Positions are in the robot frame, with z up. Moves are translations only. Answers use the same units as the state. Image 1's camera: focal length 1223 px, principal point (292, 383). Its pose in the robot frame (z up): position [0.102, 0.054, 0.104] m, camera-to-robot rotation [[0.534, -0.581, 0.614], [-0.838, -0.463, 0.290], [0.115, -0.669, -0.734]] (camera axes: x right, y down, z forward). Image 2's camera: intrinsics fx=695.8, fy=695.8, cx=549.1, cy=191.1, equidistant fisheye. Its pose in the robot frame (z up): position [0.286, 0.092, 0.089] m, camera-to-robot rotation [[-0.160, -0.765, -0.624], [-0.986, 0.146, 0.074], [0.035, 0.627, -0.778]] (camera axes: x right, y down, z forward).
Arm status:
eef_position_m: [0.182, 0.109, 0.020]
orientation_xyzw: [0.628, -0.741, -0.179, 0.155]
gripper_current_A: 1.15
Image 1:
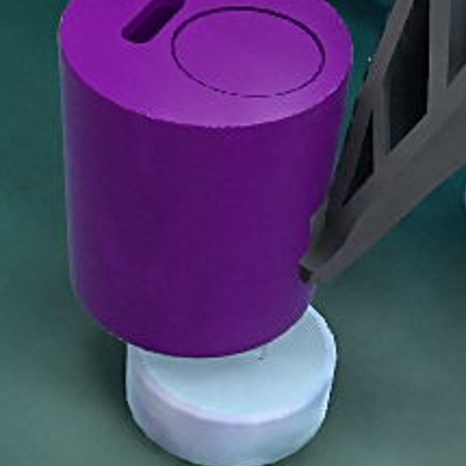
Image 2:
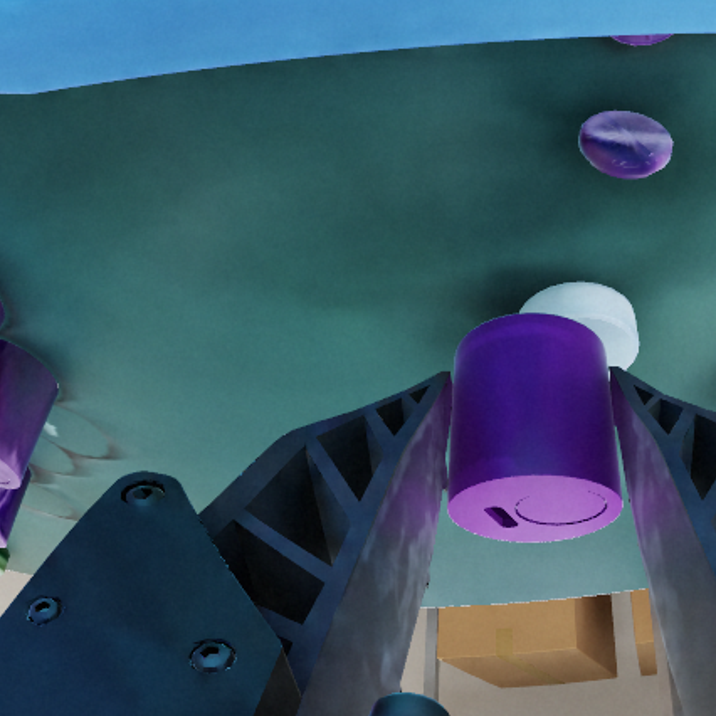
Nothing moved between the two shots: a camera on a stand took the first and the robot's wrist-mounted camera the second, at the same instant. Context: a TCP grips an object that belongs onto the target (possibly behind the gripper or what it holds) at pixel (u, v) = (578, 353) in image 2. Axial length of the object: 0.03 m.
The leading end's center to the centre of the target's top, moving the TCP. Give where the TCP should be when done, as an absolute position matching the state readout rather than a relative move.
[0.178, 0.101, 0.017]
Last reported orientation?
[0.628, -0.741, -0.179, 0.155]
